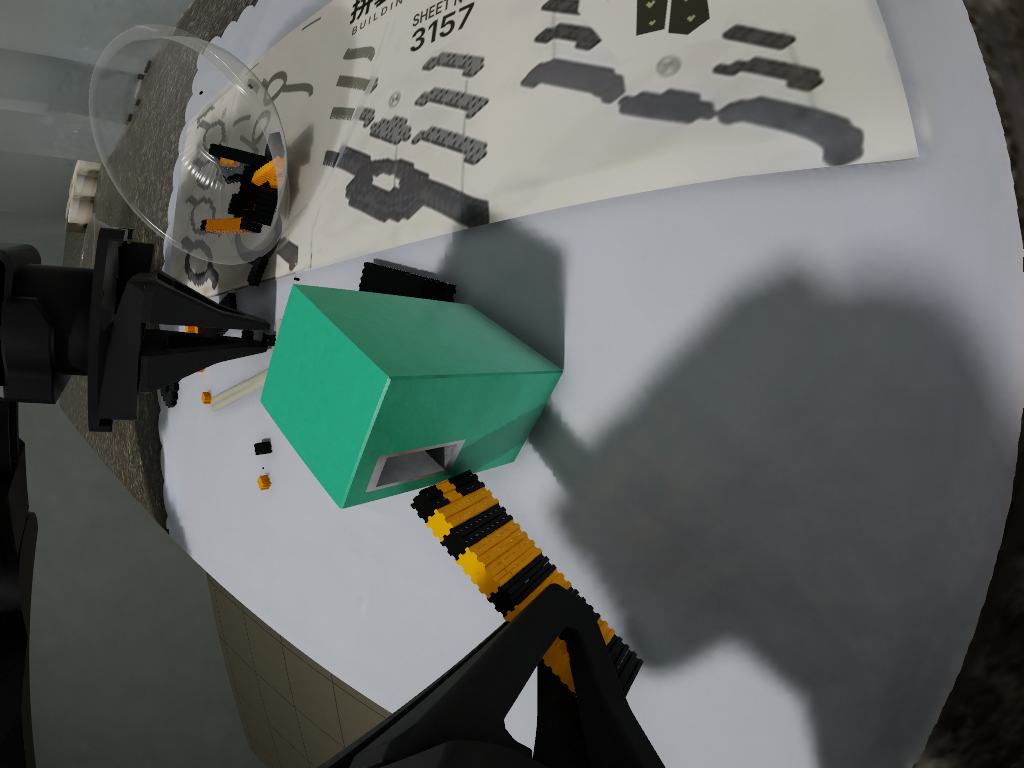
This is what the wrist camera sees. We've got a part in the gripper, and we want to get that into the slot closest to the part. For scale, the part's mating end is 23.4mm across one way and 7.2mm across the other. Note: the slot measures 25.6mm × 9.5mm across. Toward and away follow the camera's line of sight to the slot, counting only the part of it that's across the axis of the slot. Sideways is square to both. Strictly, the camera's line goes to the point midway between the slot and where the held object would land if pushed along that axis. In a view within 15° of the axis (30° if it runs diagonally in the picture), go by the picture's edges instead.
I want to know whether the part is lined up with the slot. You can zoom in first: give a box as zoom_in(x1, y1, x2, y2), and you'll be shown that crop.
zoom_in(290, 410, 550, 670)
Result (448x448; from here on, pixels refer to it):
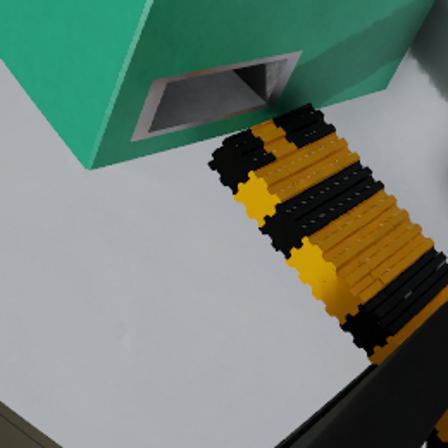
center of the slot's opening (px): [221, 94]
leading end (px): [260, 130]
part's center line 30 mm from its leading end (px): [379, 273]
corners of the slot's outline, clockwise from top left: [167, 82], [288, 58], [266, 103], [146, 133]
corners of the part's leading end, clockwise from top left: [226, 135], [310, 101], [289, 125], [204, 161]
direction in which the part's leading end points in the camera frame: [-0.65, -0.71, 0.28]
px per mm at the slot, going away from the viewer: 3.3
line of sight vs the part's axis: 77°
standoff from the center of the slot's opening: 2 mm
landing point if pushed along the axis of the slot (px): [251, 121]
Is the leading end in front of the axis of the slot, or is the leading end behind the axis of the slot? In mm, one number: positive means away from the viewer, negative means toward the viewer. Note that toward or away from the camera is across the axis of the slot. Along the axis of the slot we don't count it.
+13
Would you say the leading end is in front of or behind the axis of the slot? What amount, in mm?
behind, 13 mm
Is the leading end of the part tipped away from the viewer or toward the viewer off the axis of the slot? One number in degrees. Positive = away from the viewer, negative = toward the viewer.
-13
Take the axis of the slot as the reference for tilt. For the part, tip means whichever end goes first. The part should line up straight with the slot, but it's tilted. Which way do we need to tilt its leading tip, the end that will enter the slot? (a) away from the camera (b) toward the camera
a
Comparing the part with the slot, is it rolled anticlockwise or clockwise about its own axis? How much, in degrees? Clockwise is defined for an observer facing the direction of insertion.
clockwise, 1°
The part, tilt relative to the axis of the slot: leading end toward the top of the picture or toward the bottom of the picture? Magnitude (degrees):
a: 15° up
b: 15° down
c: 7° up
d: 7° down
c
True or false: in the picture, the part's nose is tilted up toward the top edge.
True
